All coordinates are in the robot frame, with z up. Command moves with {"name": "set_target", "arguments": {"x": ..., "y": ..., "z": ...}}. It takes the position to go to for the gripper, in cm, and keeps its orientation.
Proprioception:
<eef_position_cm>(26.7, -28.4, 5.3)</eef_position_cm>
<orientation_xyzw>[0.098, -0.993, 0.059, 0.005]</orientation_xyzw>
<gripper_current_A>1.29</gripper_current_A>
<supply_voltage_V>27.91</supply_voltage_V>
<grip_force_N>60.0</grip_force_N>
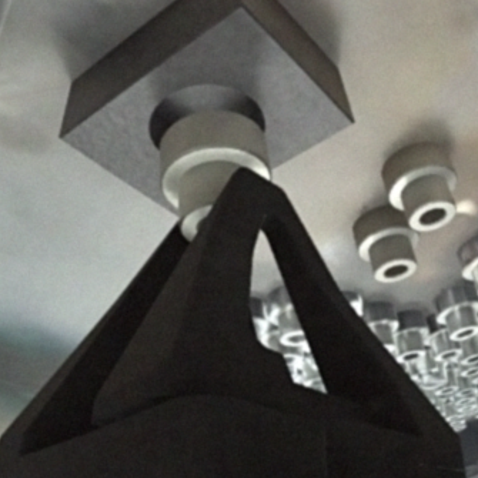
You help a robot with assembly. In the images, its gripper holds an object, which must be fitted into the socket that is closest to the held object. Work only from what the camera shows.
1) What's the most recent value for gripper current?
1.29 A
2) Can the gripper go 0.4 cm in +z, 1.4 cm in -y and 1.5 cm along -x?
{"name": "set_target", "arguments": {"x": 25.2, "y": -29.8, "z": 5.7}}
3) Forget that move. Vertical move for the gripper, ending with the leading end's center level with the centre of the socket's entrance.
{"name": "set_target", "arguments": {"x": 26.7, "y": -28.4, "z": 4.3}}
